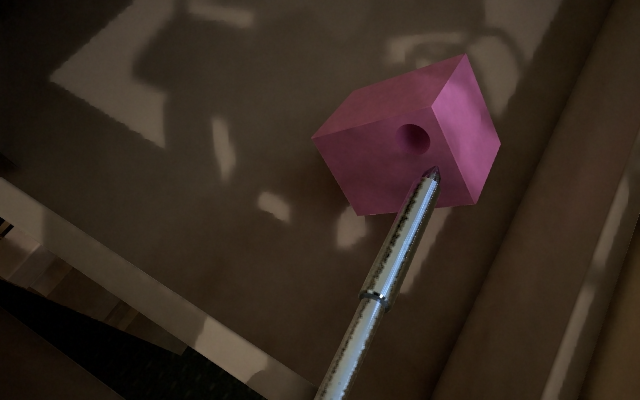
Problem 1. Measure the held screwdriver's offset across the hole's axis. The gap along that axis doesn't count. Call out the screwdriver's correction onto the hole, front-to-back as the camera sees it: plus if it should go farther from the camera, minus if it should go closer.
-1.8 mm
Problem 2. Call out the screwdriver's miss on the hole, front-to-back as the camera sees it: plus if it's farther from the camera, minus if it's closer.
+1.8 mm
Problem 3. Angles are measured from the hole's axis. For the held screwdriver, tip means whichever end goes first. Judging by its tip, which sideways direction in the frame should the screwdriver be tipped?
Right
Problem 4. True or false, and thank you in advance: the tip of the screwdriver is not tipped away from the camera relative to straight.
True
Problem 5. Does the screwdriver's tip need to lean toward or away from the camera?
It needs to lean away from the camera.
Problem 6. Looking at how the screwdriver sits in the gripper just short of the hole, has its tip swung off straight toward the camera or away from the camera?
Its tip has swung 2° toward the camera.
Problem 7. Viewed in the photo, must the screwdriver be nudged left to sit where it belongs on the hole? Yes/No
Yes
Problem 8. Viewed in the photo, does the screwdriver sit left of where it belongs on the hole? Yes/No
No
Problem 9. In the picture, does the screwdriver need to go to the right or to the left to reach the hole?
It needs to go to the left.
